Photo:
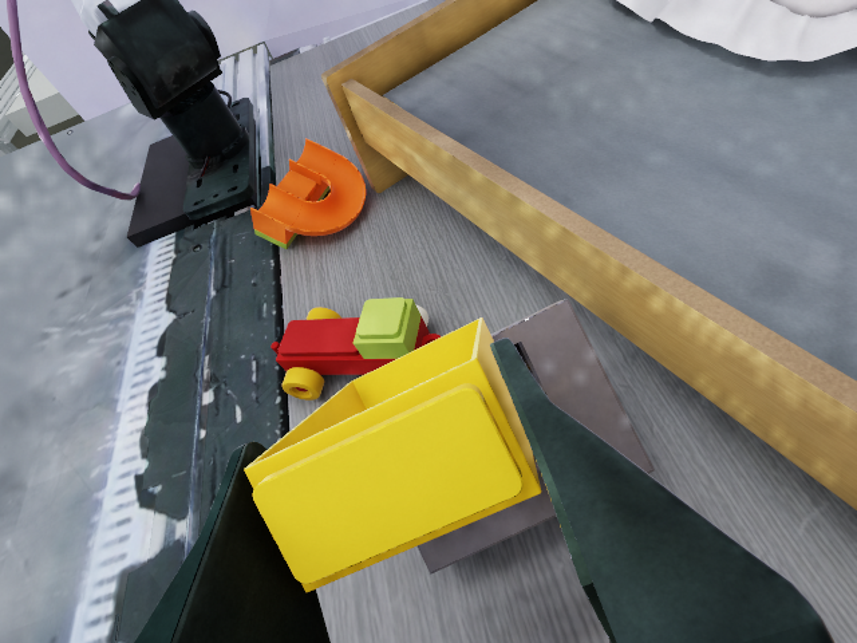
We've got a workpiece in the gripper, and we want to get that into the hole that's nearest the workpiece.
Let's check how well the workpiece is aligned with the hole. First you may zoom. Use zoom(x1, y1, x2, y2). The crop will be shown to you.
zoom(250, 170, 670, 590)
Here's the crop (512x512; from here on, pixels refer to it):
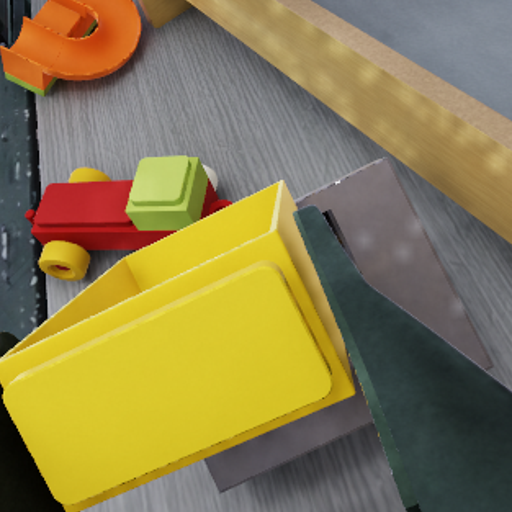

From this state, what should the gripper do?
Swing the workpiece's rear end 3° to the right and 6° toward the top of the picture, pivoting on its leading end. Move the workpiece 17 mm to the right and 13 mm toward the bottom of the picture. Then slide it straight in.

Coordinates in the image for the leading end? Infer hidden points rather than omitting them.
[222, 264]

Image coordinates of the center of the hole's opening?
[270, 297]

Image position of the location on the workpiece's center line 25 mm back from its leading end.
[213, 282]

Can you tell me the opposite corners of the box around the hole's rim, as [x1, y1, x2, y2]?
[164, 209, 378, 384]

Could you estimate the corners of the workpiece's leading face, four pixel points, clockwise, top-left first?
[120, 259], [283, 179], [328, 269], [164, 344]

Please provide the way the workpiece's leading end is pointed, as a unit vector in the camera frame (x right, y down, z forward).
[0.12, -0.10, 0.99]

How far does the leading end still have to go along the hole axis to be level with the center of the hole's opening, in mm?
Unclear from nearly end-on: probably 0 to 15 mm. A side view would settle it.

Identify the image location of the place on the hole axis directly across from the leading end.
[270, 303]

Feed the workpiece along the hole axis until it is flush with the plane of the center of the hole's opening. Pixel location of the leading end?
[224, 260]
